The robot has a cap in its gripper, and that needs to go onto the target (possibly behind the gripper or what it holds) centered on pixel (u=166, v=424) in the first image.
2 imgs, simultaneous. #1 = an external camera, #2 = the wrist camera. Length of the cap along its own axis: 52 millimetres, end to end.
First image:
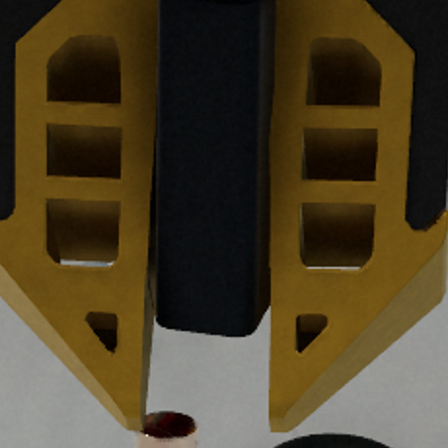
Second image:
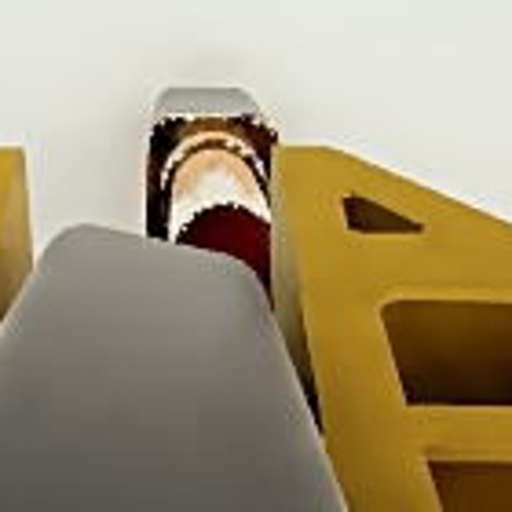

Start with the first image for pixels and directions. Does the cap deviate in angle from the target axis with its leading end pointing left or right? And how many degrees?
right, 1°
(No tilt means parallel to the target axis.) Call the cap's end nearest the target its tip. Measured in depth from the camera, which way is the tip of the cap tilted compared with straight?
Away from the camera
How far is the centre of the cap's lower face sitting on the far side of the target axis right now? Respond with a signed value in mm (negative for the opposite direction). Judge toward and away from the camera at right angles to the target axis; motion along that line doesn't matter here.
2.0
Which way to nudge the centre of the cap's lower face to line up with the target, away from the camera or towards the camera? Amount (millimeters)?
towards, 2.0 mm
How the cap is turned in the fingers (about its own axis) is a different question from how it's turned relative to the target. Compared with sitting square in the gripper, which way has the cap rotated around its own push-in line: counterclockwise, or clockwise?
It has rotated clockwise, by 11 degrees.
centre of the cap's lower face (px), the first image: (213, 311)
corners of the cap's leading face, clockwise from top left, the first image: (177, 283), (275, 295), (250, 339), (151, 327)
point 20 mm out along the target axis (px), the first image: (169, 301)
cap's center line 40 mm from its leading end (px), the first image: (216, 59)
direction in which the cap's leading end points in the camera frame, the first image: [0.00, 0.87, 0.48]
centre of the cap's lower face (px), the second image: (139, 368)
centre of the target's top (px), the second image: (228, 266)
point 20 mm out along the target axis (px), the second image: (241, 337)
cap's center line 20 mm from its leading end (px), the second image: (129, 482)
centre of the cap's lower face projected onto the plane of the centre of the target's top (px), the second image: (146, 299)
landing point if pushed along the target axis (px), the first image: (211, 419)
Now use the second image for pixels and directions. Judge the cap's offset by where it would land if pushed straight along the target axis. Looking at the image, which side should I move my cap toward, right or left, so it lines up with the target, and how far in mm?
Right, 6.3 mm
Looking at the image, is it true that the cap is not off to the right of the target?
Yes
